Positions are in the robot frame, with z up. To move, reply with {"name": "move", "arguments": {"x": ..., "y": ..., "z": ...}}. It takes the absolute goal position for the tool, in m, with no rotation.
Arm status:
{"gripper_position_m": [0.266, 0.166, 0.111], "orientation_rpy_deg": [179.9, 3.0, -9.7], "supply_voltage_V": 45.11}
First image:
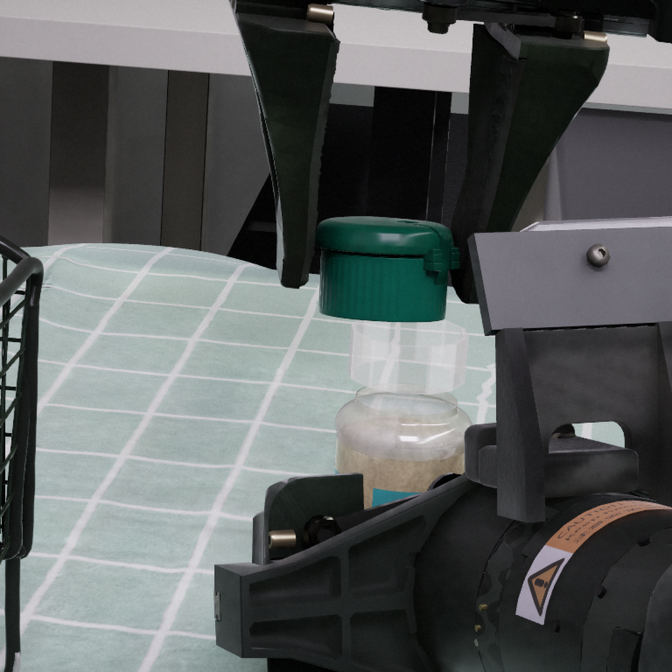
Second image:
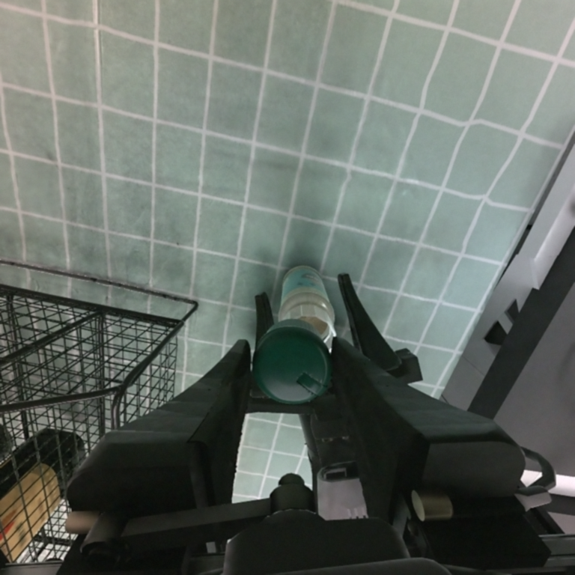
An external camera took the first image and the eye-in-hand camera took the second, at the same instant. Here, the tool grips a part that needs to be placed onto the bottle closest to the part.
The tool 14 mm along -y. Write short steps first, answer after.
Now at [0.266, 0.166, 0.111]
Move by [0.000, -0.014, 0.000]
x: 0.266 + 0.000 = 0.266
y: 0.166 - 0.014 = 0.152
z: 0.111 + 0.000 = 0.111
=> {"name": "move", "arguments": {"x": 0.266, "y": 0.152, "z": 0.111}}
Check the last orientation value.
[179.9, 3.0, -9.7]
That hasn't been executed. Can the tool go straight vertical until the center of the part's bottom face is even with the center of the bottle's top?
{"name": "move", "arguments": {"x": 0.266, "y": 0.166, "z": 0.107}}
